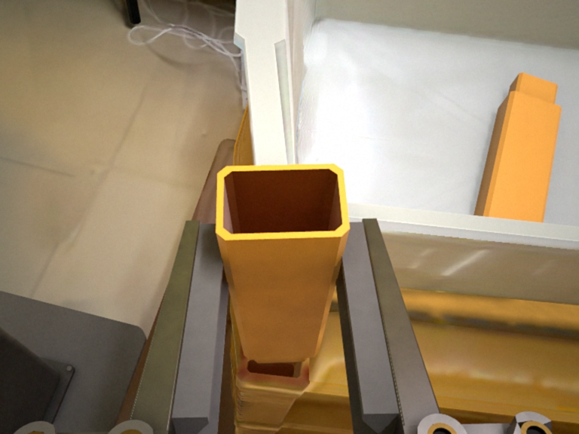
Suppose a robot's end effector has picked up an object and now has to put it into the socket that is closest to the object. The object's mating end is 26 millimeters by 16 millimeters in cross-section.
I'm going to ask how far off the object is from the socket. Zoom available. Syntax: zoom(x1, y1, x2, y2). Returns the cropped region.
zoom(190, 270, 340, 420)
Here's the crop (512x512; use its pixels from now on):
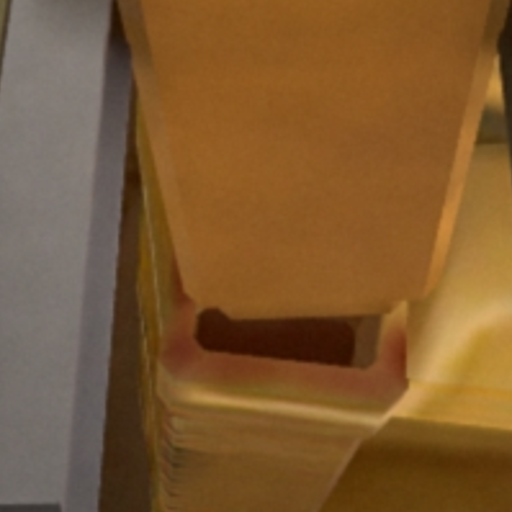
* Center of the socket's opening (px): x=291, y=301
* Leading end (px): x=309, y=260
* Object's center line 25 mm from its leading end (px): x=310, y=209
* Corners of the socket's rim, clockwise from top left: x=205, y=231, x=389, y=253, x=379, y=372, x=190, y=350
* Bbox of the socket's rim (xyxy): [190, 231, 389, 372]
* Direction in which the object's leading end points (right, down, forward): [-0.02, 0.48, 0.88]
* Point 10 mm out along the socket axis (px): x=296, y=283
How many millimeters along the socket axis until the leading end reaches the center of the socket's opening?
Unclear from nearly end-on: probably 0 to 24 mm. A side view would help.
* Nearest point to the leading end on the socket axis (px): x=294, y=290
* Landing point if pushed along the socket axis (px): x=305, y=271
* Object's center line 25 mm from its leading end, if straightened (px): x=325, y=210
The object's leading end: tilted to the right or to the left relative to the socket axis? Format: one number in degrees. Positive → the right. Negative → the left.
4.7
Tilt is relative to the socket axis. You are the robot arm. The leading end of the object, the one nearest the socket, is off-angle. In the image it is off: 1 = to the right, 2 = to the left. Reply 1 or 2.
1
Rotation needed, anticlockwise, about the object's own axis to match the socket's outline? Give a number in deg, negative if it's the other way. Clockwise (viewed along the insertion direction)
-7.7
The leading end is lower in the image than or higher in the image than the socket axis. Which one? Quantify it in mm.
4.3 mm higher
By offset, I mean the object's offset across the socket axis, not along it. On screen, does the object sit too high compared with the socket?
Yes
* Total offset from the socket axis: 4.8 mm
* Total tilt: 4.7°
